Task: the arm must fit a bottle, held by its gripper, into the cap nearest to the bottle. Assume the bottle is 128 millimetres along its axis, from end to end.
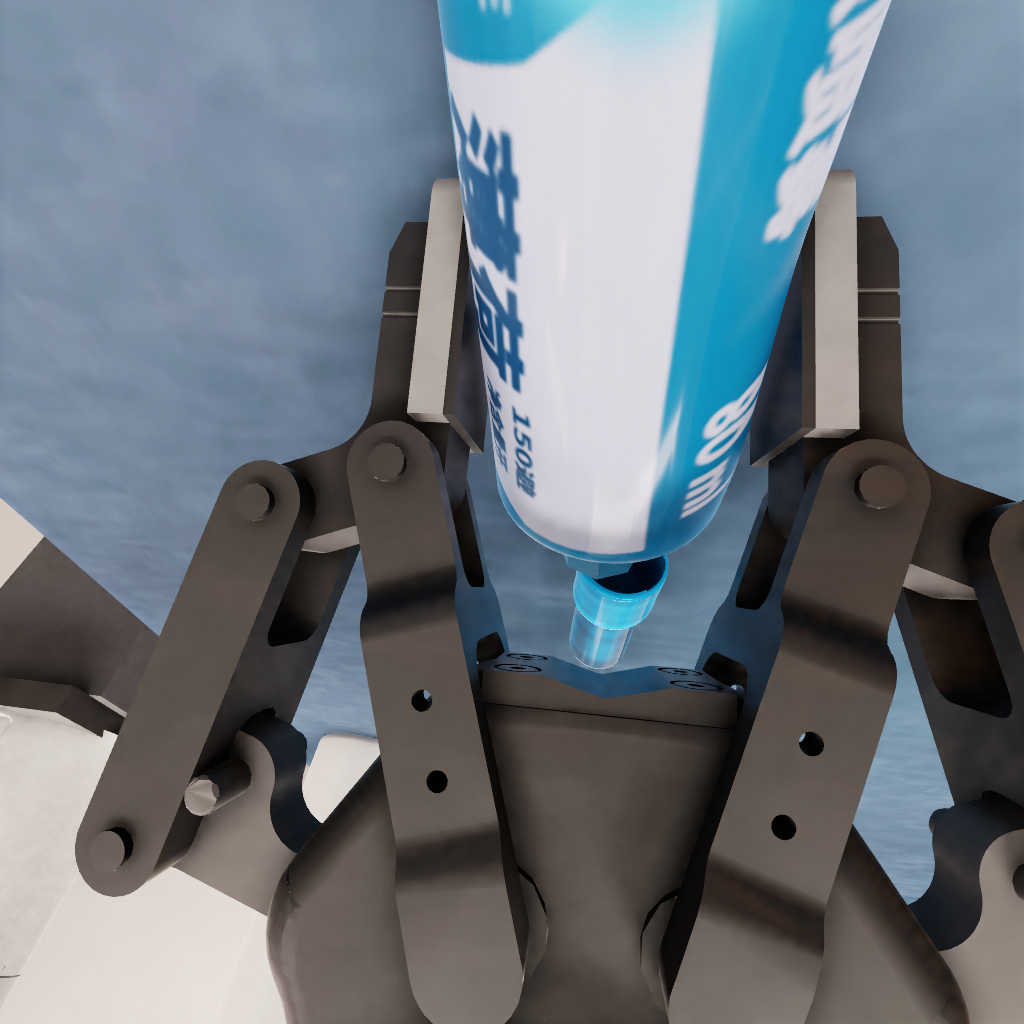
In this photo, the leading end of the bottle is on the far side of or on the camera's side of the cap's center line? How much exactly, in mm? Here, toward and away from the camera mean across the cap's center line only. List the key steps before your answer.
Leading end at [599, 545], cap at [623, 558]
Gap along the axis ≈ 10.2 mm
Pushed straight in, it lands at [593, 569]
Its miss has a component of 18.8 px towards the camera
Scale that way ≈ 3.23 px/mm
Offset = 18.8 / 3.23 = 5.8 mm
=> Camera's side, 5.8 mm
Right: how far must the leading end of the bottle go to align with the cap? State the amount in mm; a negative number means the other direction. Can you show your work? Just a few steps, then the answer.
Leading end at [599, 545], cap at [623, 558]
Gap along the axis ≈ 10.2 mm
Pushed straight in, it lands at [593, 569]
Its miss has a component of 25.8 px left
Scale that way ≈ 4.06 px/mm
Offset = 25.8 / 4.06 = 6.4 mm
=> 6.4
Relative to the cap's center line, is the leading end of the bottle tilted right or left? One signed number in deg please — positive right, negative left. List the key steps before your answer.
Leading end at [599, 545]
50 mm back along its center line: [616, 365]
If it were straight, that would be at [641, 366]
The difference has a component of 24.1 px left
At about 6.1 px/mm, that's 24.1 / 6.1 = 4.0 mm
Its tail end leans asin(4.0 / 50) = 5° that way, so its leading end points right
=> 5
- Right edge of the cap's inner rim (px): [663, 569]
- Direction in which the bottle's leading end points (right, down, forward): [0.06, 0.64, 0.76]
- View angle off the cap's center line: 37°
